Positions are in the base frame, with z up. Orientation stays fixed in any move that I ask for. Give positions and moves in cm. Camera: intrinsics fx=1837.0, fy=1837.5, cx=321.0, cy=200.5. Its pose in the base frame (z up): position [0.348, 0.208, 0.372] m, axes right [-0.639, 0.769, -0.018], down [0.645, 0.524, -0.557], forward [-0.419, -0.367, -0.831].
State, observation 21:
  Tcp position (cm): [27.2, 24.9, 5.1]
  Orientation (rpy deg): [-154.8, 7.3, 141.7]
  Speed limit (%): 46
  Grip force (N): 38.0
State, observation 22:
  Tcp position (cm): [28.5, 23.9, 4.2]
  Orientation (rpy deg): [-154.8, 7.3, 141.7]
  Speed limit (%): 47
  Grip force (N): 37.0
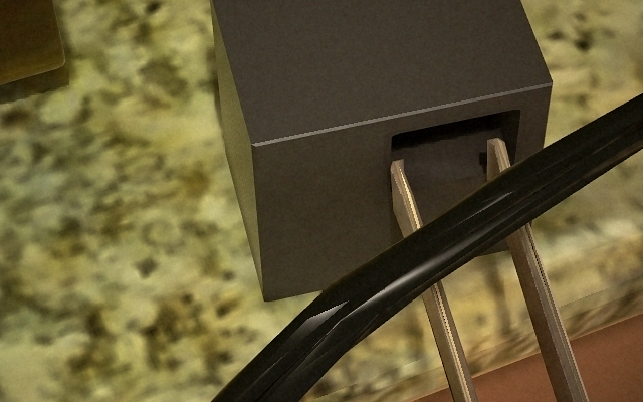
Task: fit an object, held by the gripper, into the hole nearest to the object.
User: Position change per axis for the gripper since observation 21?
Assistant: [1.3, -1.0, -0.9]

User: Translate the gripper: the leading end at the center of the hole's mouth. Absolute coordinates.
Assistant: [28.2, 23.9, 4.5]
